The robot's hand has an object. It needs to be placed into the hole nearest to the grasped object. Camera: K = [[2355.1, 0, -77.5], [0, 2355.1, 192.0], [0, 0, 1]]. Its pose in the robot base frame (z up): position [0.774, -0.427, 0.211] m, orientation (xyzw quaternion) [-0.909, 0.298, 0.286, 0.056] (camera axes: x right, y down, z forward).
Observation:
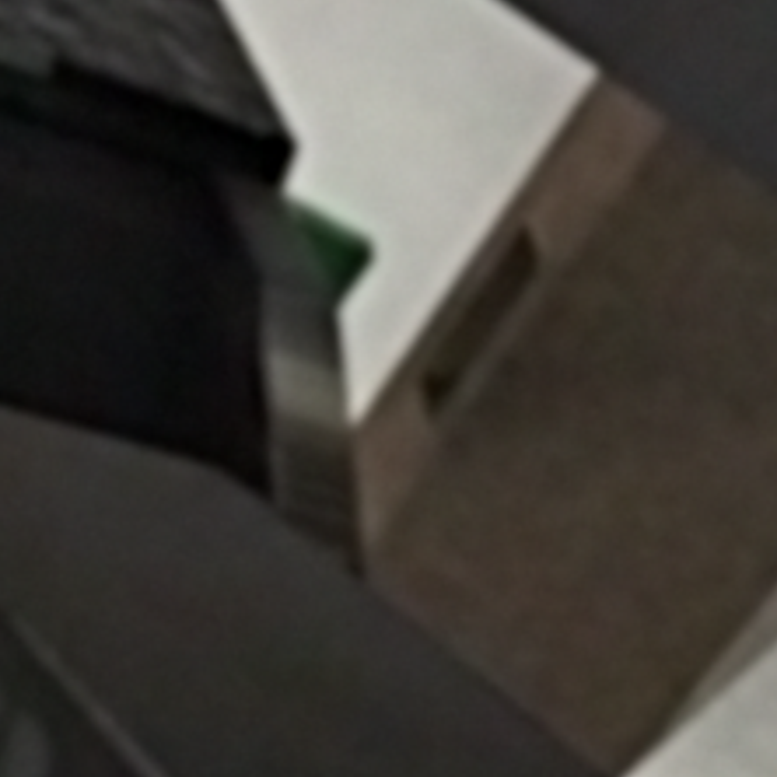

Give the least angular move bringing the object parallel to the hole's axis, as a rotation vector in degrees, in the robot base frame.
[-1, 0, 0]
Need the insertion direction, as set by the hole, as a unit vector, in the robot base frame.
[0.27, -0.80, -0.53]
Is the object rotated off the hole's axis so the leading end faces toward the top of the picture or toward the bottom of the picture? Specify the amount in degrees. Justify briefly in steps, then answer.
Leading end at (342, 300)
10 mm back along its center line: (220, 238)
If it were straight, that would be at (221, 236)
The difference has a component of 1.6 px toward the bottom of the picture
At about 13.98 px/mm, that's 1.6 / 13.98 = 0.1 mm
Its rear end leans asin(0.1 / 10) = 1° that way, so its leading end points toward the top of the picture
Answer: 1 degree up
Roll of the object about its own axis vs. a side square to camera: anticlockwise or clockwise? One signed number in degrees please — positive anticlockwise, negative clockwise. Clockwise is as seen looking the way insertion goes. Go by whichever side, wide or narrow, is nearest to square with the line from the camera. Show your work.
Across its leading end, its midline runs from (306, 352) to (378, 247)
Square to the camera, that would run from (309, 362) to (374, 239)
So it's rolled about 24° clockwise
Answer: -24
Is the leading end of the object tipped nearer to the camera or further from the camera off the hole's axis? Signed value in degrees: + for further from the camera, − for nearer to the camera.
1
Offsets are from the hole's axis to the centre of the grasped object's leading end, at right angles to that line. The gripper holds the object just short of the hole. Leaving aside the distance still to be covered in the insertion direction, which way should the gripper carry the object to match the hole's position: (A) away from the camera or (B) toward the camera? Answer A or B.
B
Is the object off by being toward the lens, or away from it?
Away from the lens, 9.4 mm.
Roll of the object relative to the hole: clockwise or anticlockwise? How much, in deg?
5 degrees clockwise
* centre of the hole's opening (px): (477, 322)
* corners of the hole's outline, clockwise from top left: (526, 217), (543, 264), (427, 429), (416, 376)
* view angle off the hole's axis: 72 degrees
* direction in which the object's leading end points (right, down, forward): [0.89, 0.45, 0.09]
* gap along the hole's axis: 6.5 mm
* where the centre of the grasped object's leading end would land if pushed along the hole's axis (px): (419, 342)
